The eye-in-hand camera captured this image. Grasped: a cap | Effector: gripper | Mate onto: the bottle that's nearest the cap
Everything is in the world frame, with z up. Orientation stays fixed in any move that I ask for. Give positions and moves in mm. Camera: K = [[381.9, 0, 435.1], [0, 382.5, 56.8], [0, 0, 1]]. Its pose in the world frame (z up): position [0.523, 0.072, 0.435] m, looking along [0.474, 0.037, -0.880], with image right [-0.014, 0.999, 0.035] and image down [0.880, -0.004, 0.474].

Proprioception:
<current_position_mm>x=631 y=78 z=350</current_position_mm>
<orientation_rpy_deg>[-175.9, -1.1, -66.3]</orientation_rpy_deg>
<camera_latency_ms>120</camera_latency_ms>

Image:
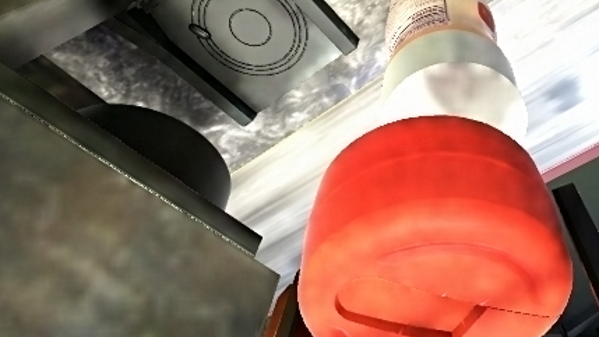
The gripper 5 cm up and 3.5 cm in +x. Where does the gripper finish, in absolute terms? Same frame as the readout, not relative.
x=666 y=78 z=400
